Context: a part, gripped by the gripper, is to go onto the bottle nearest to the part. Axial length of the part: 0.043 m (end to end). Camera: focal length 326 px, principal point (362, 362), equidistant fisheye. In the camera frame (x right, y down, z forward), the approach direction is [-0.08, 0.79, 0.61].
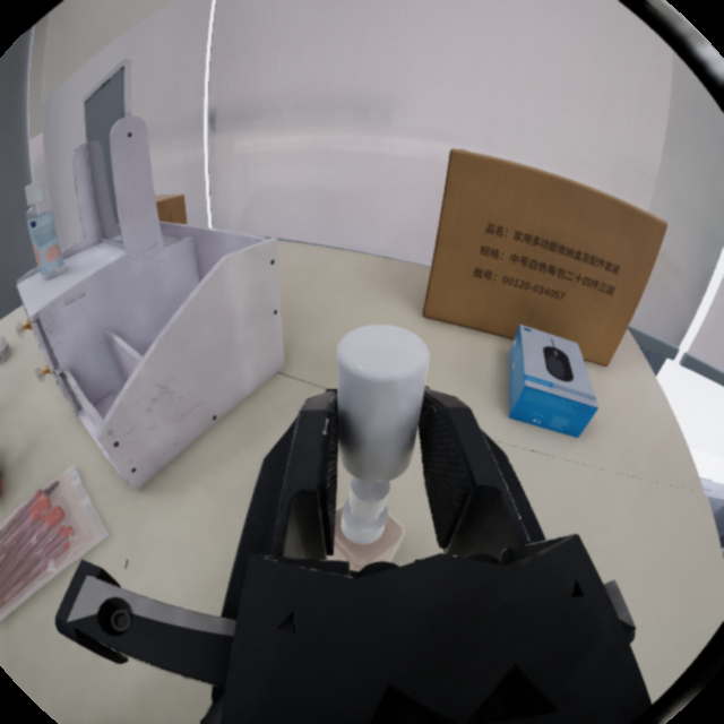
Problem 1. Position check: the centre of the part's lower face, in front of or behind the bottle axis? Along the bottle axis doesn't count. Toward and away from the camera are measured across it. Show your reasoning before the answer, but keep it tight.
Lower end at (375, 453), bottle at (370, 483)
Gap along the axis ≈ 16.4 mm
Pushed straight on, it lands at (370, 479)
Its miss has a component of 4.7 px away from the viewer
Scale that way ≈ 2.27 px/mm
Offset = 4.7 / 2.27 = 2.1 mm
=> Behind
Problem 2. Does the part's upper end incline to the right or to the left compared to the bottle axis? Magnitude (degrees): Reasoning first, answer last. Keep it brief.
Lower end at (375, 453)
30 mm back along its center line: (380, 384)
If it were straight, that would be at (387, 385)
The difference has a component of 7.0 px to the left
At about 3.75 px/mm, that's 7.0 / 3.75 = 1.9 mm
Its upper end leans asin(1.9 / 30) = 4° that way, so its lower end points to the right
=> Left, 4 degrees
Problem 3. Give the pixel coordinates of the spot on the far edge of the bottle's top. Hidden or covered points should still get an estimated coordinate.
(373, 468)
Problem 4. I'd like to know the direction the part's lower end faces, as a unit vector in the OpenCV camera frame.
[-0.02, 0.80, 0.59]
